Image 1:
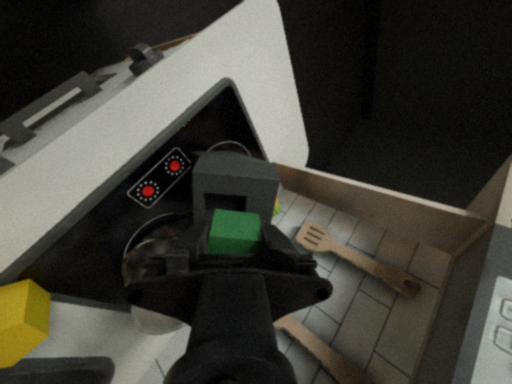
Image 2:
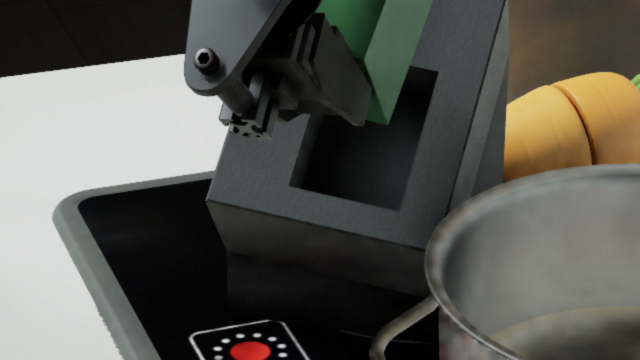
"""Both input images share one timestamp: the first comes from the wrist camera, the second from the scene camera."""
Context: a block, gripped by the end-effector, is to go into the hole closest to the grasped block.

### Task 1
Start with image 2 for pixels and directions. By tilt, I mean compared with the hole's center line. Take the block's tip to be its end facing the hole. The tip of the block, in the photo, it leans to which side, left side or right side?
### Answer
right

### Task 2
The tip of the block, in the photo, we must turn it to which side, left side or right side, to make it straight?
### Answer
left

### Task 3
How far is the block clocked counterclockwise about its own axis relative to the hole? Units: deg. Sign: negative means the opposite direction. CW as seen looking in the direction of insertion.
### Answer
-3.5

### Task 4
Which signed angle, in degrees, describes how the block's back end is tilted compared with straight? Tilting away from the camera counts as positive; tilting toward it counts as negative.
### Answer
+2.5°

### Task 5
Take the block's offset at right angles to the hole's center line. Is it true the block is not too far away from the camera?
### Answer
No

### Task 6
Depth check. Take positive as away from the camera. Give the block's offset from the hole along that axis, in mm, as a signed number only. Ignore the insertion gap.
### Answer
+10.4

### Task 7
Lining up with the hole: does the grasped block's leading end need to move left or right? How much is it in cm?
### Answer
left, 0.37 cm

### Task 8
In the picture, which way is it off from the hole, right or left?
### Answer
right

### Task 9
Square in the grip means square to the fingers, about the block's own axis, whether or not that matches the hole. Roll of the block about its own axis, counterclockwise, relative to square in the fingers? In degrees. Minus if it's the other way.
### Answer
-6.5
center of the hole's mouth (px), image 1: (224, 208)
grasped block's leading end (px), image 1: (235, 224)
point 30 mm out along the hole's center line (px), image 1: (221, 227)
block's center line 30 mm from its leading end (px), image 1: (234, 247)
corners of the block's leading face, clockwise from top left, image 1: (215, 208), (258, 214), (253, 238), (211, 234)
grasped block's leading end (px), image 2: (363, 51)
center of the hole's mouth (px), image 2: (364, 128)
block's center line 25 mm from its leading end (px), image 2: (346, 5)
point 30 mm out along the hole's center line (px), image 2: (354, 81)
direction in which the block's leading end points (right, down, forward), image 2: [0.19, 0.39, 0.90]
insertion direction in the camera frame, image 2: [0.10, 0.37, 0.92]
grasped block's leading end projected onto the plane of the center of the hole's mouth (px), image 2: (371, 91)
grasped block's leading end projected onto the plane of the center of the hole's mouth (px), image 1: (235, 208)
